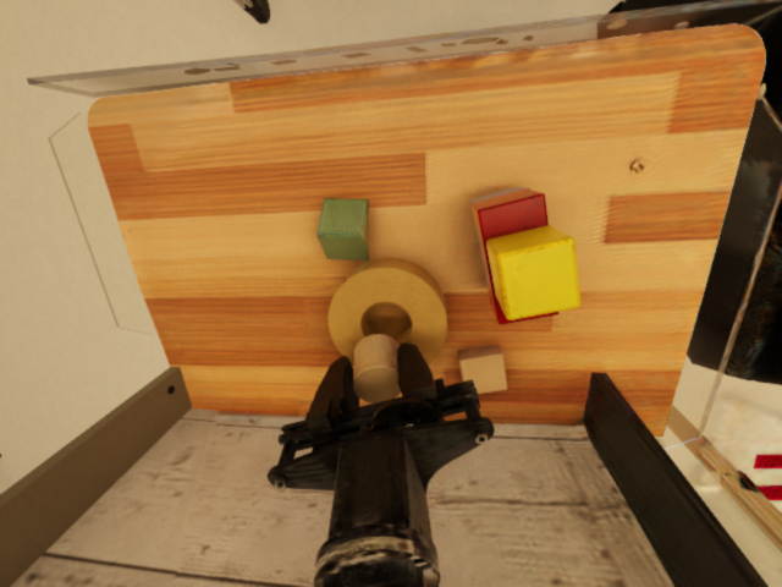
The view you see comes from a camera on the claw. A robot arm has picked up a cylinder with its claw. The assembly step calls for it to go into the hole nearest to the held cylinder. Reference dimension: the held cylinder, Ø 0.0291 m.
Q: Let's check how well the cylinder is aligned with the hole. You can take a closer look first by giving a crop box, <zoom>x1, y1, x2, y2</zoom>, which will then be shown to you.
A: <zoom>330, 270, 470, 410</zoom>
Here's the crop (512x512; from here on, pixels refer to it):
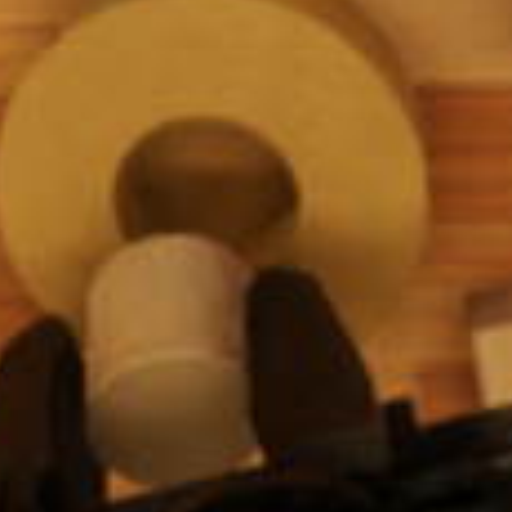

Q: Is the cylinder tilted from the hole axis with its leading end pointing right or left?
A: left

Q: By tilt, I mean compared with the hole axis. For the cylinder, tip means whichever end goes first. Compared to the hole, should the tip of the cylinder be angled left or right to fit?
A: Right.

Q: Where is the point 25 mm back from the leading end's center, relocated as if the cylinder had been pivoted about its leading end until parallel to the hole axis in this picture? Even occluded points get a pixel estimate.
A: (148, 380)

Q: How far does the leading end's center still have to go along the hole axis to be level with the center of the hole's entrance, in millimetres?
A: 8.4 mm

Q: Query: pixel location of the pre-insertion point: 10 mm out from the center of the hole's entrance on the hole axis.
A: (197, 230)

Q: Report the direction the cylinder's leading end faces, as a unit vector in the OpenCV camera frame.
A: [-0.06, -0.52, 0.85]

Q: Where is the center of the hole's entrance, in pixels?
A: (205, 204)

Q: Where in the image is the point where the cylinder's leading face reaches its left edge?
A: (91, 285)

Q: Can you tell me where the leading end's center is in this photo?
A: (174, 298)

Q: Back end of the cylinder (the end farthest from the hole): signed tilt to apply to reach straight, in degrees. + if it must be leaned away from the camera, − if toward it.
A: -8.2°

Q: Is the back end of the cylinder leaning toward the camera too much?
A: No

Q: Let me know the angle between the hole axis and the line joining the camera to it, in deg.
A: 26.8 deg

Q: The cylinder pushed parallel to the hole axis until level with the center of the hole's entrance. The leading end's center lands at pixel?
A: (181, 275)

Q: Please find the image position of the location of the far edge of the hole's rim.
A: (181, 283)

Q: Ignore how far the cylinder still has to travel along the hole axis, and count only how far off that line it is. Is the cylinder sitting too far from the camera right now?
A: Yes
